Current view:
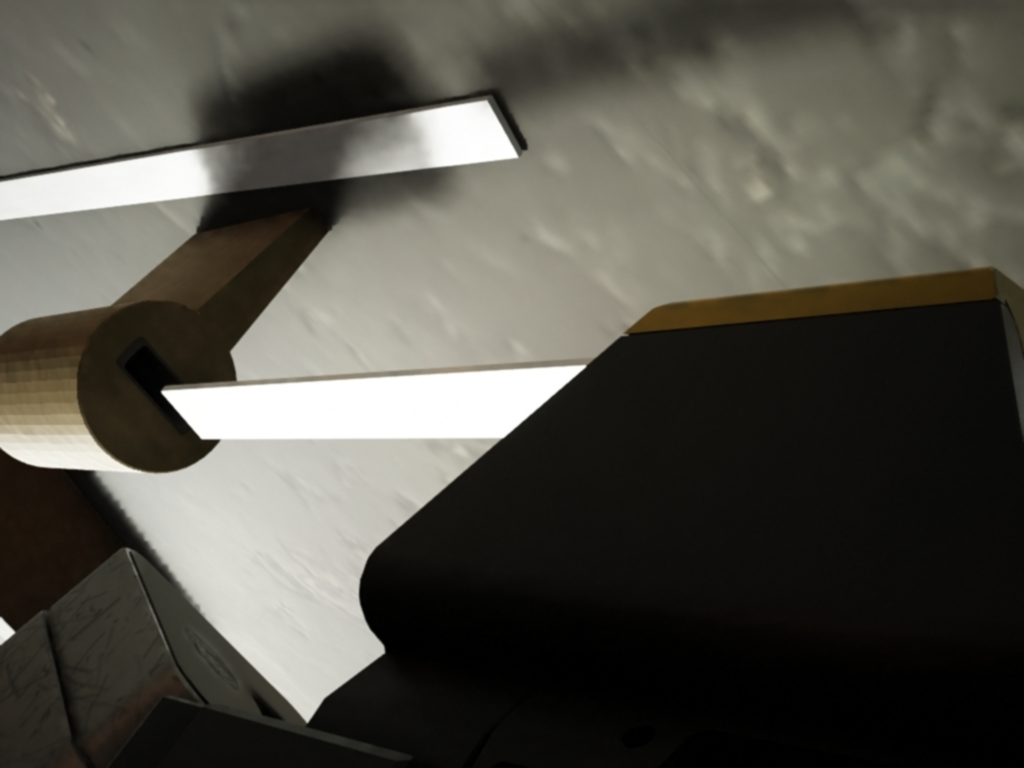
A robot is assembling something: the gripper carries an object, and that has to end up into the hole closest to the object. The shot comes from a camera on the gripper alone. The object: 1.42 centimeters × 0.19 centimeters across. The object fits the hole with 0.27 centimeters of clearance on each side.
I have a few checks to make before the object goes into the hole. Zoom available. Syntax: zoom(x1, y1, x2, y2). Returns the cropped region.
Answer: zoom(10, 230, 300, 520)
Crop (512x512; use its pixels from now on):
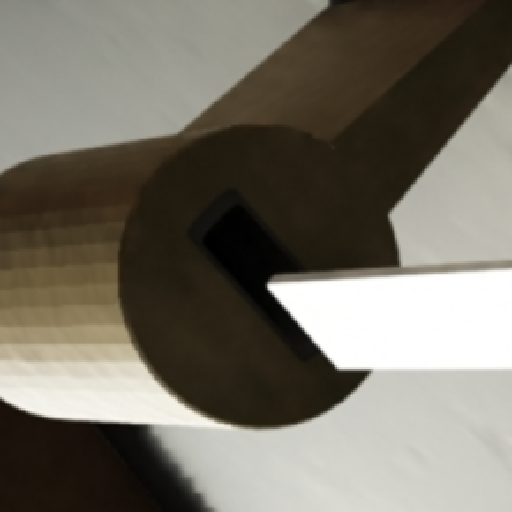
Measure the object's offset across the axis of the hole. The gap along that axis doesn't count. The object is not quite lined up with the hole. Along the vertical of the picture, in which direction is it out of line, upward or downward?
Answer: Downward
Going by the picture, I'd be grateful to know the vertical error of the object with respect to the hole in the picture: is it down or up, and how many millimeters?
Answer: Down, 6 mm
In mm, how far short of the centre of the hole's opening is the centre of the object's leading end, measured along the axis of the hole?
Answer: 21 mm
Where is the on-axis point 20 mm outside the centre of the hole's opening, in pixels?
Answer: (348, 272)
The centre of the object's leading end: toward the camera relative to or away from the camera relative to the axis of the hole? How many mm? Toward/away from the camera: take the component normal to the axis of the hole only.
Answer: Toward, 6 mm
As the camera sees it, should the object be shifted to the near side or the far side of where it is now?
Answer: the far side
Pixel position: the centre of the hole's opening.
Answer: (268, 276)
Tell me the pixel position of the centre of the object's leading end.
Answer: (308, 322)
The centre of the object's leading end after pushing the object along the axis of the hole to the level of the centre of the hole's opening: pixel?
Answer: (226, 323)
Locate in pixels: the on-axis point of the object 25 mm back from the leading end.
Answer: (423, 318)
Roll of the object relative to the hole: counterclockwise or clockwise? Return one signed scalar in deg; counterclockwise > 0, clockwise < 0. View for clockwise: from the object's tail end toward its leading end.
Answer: -1
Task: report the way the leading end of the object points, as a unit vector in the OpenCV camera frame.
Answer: [-0.70, 0.03, 0.71]
